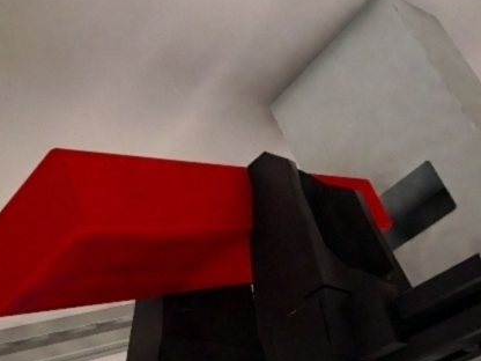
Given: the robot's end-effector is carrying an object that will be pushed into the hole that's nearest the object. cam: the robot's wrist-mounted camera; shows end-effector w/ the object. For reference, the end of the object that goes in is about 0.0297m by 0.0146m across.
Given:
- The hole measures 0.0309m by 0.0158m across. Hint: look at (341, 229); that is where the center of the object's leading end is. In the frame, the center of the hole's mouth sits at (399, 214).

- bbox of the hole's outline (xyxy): [348, 158, 458, 265]
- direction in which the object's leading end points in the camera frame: [0.64, 0.01, 0.77]
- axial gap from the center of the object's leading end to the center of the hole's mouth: 15.0 mm
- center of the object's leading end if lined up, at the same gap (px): (369, 213)
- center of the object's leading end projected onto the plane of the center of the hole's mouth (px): (371, 229)
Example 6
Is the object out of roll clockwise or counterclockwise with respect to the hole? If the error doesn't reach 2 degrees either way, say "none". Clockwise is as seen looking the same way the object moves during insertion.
none
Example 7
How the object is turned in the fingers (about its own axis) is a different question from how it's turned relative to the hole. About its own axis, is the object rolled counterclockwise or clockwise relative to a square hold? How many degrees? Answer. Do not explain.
counterclockwise, 1 degree
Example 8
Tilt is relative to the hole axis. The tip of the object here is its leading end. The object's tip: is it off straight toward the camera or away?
Away, by 4°.
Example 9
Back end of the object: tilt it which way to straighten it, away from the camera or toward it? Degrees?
Away from the camera, 4°
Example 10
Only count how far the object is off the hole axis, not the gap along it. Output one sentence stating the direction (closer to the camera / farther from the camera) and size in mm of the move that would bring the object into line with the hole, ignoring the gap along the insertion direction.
Move it 8.9 mm closer to the camera.
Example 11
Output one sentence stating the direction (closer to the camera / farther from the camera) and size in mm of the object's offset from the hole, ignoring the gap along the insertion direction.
The object is 8.9 mm farther from the camera.
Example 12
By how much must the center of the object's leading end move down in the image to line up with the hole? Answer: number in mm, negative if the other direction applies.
-4.5
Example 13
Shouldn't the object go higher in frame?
Yes
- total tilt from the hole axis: 4 degrees
